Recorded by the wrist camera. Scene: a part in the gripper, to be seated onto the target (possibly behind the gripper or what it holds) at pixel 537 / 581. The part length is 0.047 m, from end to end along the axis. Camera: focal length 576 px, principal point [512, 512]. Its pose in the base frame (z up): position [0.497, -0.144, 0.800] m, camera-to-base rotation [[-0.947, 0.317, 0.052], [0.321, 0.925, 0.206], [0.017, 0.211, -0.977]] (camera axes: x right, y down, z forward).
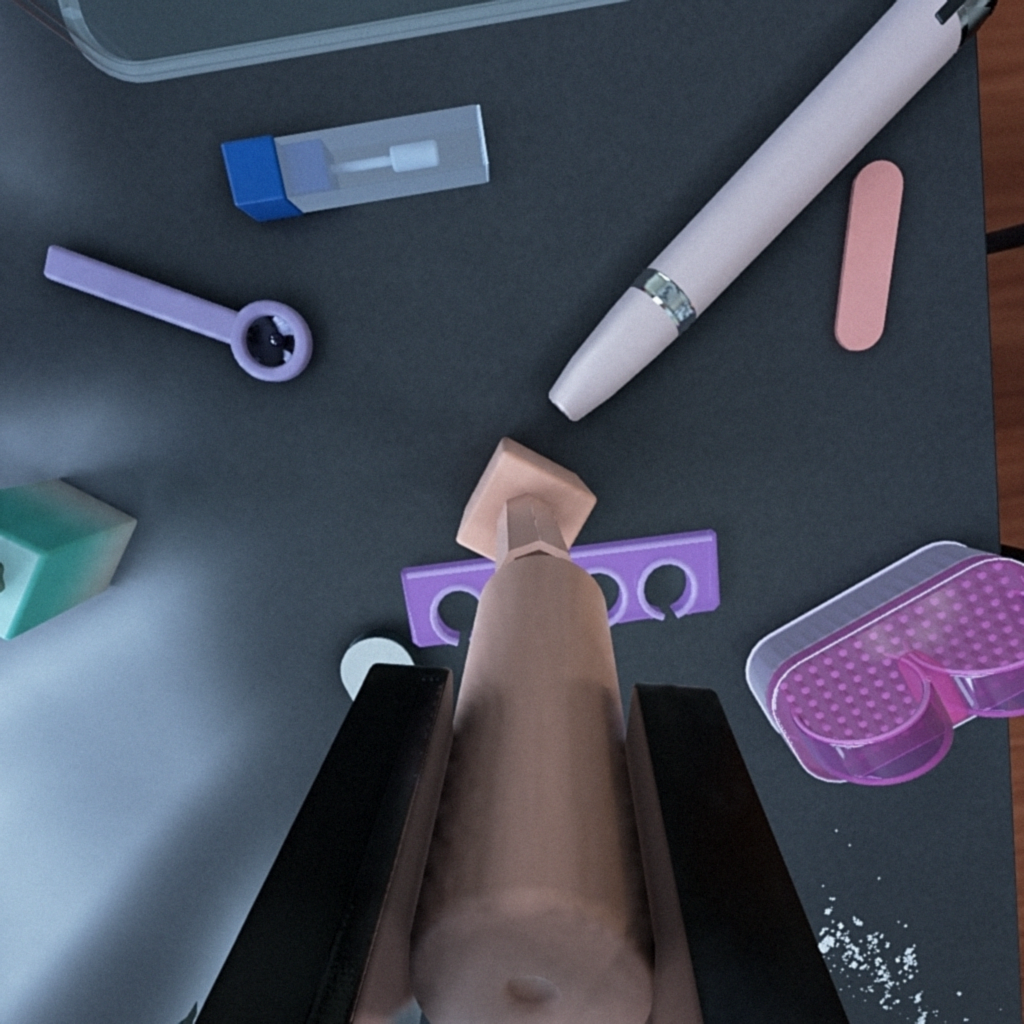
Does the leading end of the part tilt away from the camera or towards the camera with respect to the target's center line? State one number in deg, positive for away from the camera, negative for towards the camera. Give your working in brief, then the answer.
Leading end at [541, 613]
30 mm back along its center line: [537, 782]
If it were straight, that would be at [564, 742]
The difference has a component of 37.5 px away from the camera
At about 9.81 px/mm, that's 37.5 / 9.81 = 3.8 mm
Its back end leans asin(3.8 / 30) = 7° that way, so its leading end points towards the camera
So: -7

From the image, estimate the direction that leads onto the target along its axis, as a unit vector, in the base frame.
[0.00, 0.00, -1.00]

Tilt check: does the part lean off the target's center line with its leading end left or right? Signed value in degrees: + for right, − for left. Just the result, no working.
6

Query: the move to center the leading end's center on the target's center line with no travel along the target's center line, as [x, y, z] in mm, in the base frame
[-0.2, 0.0, 0.0]

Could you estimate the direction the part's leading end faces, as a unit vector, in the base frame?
[-0.12, -0.11, -0.99]
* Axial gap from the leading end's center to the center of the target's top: 13.5 mm
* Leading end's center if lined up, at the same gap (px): [542, 613]
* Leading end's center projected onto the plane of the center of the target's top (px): [536, 581]
